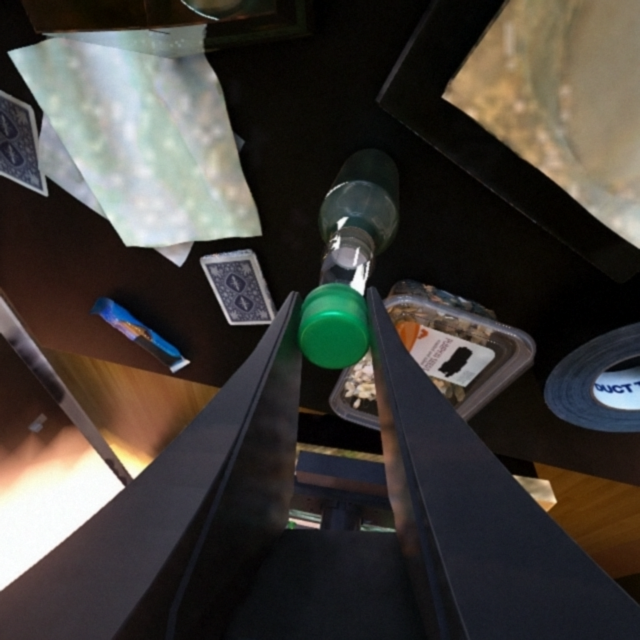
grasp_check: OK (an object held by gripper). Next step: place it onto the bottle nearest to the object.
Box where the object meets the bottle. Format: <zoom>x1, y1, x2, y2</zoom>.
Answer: <zoom>260, 210, 420, 370</zoom>
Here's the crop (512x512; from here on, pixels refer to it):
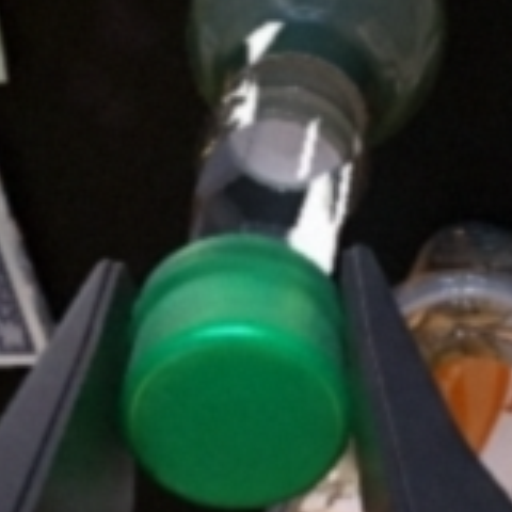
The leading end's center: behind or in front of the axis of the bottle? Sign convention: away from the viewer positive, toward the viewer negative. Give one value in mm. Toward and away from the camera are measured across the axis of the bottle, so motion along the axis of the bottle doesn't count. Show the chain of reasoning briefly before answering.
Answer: Leading end at [239, 327], bottle at [263, 233]
Gap along the axis ≈ 17.8 mm
Pushed straight on, it lands at [260, 247]
Its miss has a component of 14.7 px away from the viewer
Scale that way ≈ 6.26 px/mm
Offset = 14.7 / 6.26 = 2.3 mm
Answer: 2.3
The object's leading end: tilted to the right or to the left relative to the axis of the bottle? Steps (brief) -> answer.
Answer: Leading end at [239, 327]
10 mm back along its center line: [237, 374]
If it were straight, that would be at [226, 380]
The difference has a component of 9.6 px to the right
At about 8.84 px/mm, that's 9.6 / 8.84 = 1.1 mm
Its rear end leans asin(1.1 / 10) = 6° that way, so its leading end points to the left
Answer: left
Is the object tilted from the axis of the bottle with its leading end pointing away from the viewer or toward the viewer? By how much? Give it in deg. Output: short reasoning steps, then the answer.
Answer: Leading end at [239, 327]
10 mm back along its center line: [237, 374]
If it were straight, that would be at [226, 380]
The difference has a component of 7.5 px toward the viewer
At about 6.61 px/mm, that's 7.5 / 6.61 = 1.1 mm
Its rear end leans asin(1.1 / 10) = 6° that way, so its leading end points away from the viewer
Answer: 6° away
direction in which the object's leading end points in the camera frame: [0.07, -0.56, 0.83]
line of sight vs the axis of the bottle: 33°
